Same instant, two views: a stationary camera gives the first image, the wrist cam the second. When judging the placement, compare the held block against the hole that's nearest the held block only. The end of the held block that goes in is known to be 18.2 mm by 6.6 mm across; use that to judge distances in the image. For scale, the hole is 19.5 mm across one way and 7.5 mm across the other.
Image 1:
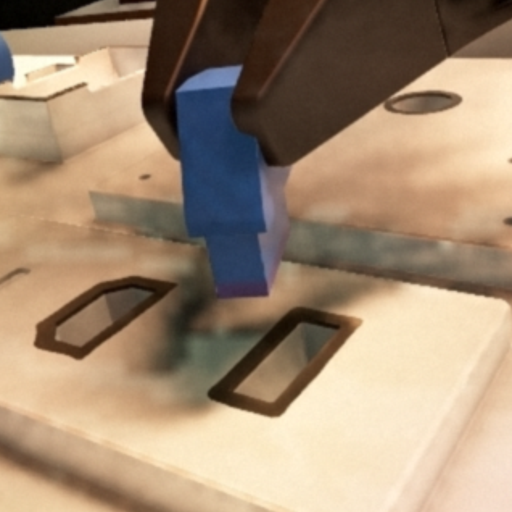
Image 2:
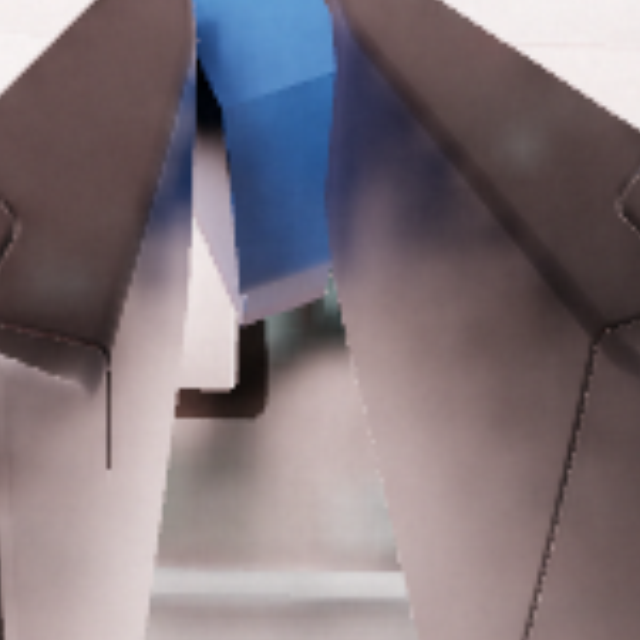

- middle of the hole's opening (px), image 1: [287, 356]
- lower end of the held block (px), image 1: [257, 262]
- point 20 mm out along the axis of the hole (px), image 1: [267, 231]
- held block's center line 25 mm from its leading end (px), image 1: [223, 82]
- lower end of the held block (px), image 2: [236, 209]
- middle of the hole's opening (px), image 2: [193, 281]
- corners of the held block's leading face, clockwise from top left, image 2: [153, 126], [231, 101], [324, 296], [241, 326]
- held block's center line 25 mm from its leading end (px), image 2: [259, 31]
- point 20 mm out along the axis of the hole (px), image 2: [201, 173]
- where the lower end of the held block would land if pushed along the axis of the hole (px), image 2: [227, 286]
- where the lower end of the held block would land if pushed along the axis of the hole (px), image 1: [272, 350]
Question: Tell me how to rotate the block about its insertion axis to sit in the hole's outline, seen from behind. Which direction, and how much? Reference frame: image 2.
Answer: Clockwise, 23 degrees
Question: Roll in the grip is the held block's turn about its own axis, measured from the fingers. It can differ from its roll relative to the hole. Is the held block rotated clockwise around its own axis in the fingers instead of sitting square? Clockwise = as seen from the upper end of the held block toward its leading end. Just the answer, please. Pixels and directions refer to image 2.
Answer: no
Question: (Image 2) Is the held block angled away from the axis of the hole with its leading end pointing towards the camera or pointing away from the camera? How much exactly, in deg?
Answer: towards, 1 deg
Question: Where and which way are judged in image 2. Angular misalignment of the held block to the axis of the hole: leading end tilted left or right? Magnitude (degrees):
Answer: 0 deg
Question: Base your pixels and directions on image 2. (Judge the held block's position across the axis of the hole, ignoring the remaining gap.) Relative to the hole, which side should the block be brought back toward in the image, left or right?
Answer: Left
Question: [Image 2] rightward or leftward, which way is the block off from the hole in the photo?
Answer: rightward
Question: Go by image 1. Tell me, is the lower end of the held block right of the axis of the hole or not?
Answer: no
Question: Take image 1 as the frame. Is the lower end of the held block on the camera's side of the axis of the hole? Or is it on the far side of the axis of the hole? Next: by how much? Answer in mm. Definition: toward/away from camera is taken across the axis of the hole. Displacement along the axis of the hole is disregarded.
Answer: far side, 2.0 mm
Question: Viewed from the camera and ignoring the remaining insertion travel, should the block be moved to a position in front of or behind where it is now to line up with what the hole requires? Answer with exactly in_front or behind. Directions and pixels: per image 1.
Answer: in_front
